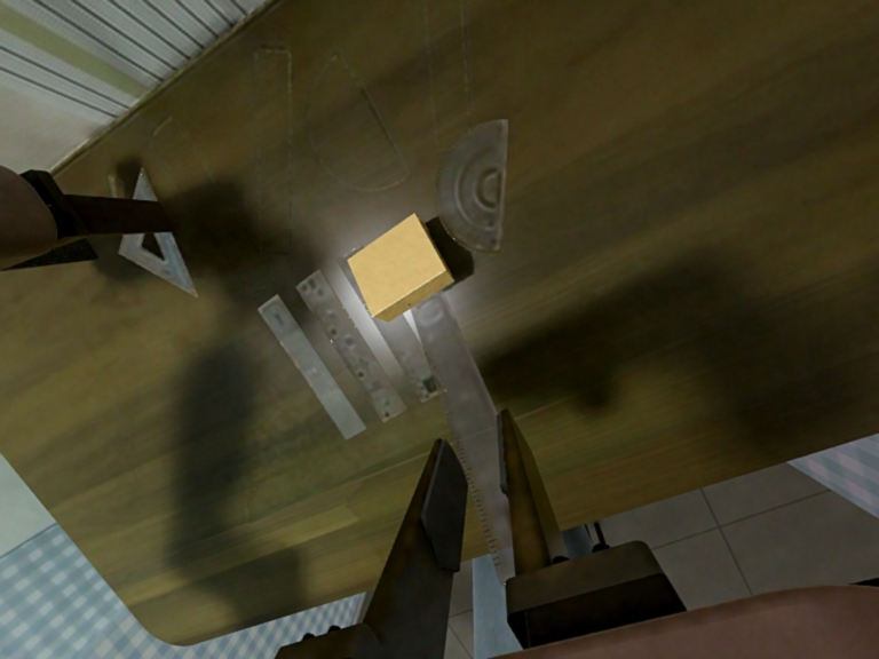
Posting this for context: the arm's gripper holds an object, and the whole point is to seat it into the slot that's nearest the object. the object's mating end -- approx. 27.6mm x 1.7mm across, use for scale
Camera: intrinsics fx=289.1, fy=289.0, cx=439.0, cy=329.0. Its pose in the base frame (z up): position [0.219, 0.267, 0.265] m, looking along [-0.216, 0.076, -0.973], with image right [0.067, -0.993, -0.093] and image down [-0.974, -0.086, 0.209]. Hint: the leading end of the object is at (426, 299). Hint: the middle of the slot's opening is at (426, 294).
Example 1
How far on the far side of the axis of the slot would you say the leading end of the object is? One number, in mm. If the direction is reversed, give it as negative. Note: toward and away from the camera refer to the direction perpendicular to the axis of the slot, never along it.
0.3

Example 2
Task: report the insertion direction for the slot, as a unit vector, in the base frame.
[0.74, 0.53, -0.42]

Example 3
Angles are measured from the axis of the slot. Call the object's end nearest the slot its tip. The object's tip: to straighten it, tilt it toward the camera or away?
Toward, by 19°.

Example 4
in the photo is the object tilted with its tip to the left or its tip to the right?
right

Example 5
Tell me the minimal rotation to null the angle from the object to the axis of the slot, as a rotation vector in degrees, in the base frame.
[12, -16, 1]

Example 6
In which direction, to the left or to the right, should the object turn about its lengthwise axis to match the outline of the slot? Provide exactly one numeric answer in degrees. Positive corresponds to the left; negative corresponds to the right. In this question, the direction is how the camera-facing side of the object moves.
1

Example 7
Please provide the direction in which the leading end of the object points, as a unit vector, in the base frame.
[0.59, 0.40, -0.70]

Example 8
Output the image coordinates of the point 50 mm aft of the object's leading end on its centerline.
(447, 354)

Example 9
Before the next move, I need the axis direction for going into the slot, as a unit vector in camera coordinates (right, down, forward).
[-0.43, -0.85, 0.29]

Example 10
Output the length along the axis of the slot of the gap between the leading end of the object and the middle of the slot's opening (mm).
3.4 mm

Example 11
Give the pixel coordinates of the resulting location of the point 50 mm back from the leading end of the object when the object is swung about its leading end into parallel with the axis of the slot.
(457, 360)

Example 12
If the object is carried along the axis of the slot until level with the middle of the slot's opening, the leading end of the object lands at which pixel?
(424, 295)

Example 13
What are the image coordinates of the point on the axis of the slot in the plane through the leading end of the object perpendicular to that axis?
(428, 298)

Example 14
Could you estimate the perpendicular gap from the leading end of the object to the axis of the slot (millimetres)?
1.7 mm
